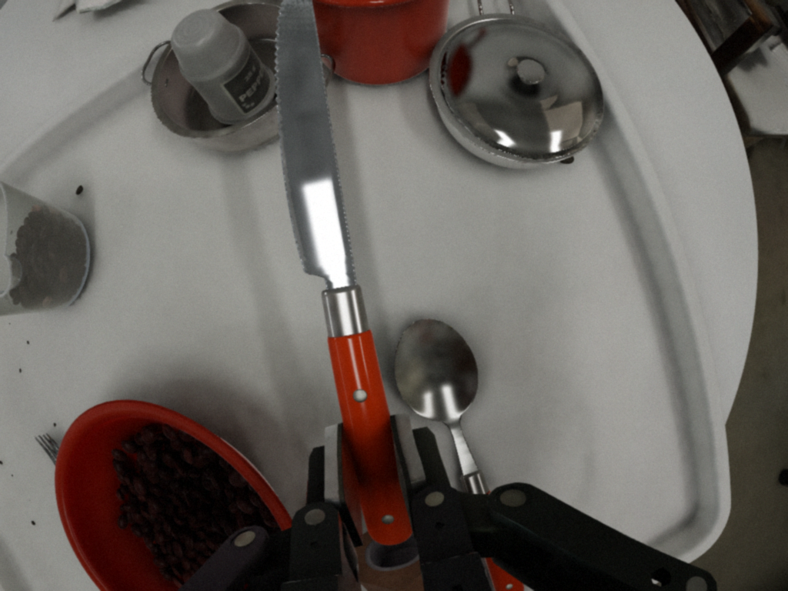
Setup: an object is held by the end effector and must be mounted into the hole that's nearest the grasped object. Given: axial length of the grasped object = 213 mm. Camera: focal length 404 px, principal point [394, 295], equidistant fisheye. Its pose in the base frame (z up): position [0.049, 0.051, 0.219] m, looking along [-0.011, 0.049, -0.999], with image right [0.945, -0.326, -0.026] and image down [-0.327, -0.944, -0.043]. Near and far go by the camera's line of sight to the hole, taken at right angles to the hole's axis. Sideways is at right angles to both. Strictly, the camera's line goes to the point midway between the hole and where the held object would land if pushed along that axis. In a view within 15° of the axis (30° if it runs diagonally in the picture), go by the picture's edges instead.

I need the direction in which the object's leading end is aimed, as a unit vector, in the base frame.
[-0.16, -0.97, -0.19]
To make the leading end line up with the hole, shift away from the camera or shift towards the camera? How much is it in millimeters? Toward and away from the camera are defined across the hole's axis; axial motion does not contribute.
away, 6.6 mm
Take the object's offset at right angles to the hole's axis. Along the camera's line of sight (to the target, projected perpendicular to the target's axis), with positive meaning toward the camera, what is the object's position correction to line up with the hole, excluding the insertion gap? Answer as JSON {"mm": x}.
{"mm": -6.6}
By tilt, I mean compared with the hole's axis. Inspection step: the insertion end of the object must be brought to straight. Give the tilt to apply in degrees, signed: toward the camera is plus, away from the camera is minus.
-12°
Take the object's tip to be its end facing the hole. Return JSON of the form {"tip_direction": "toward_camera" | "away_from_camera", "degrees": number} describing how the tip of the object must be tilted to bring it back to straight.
{"tip_direction": "away_from_camera", "degrees": 12}
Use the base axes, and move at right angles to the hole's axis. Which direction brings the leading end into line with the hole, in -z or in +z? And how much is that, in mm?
-z, 4.8 mm
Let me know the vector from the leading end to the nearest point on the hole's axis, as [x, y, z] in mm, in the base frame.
[-4.4, 2.4, -4.8]
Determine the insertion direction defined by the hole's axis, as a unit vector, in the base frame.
[0.00, -0.89, -0.45]
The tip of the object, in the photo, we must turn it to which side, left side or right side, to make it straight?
right
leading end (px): [394, 540]
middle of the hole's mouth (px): [394, 550]
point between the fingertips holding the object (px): [371, 440]
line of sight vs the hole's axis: 33°
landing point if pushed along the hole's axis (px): [406, 557]
